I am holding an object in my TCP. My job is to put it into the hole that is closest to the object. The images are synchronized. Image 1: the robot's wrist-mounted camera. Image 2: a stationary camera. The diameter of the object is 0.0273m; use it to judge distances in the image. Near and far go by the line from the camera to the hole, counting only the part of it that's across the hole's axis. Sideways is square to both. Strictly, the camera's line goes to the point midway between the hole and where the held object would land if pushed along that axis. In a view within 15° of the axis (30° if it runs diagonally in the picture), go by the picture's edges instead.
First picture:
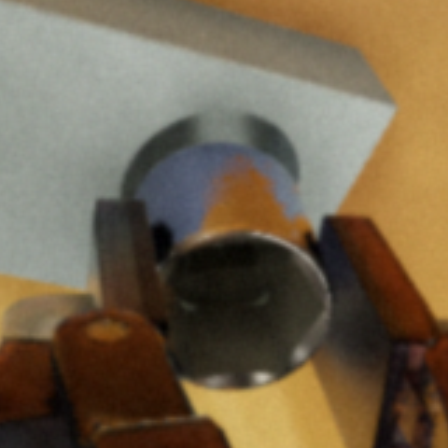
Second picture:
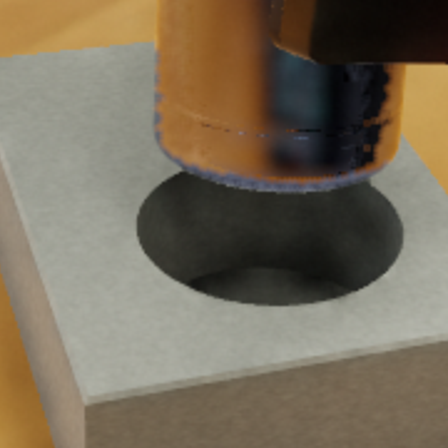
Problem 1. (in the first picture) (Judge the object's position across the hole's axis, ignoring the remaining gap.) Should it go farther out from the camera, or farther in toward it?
Farther out from the camera, 1.7 mm.

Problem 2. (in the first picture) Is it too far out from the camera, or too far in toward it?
Too far in toward the camera, 1.7 mm.

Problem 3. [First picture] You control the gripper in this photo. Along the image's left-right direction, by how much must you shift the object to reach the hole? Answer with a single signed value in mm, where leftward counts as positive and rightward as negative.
-0.8 mm

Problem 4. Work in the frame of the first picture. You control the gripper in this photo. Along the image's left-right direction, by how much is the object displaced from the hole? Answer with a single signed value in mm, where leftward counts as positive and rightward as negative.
+0.8 mm

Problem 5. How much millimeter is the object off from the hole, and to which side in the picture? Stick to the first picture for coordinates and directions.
0.8 mm to the left

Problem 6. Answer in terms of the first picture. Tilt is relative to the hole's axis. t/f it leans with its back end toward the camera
true

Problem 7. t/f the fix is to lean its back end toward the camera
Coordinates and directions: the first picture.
false

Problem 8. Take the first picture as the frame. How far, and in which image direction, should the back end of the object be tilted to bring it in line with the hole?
5° to the right

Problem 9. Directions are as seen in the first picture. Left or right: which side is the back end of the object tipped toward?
Left
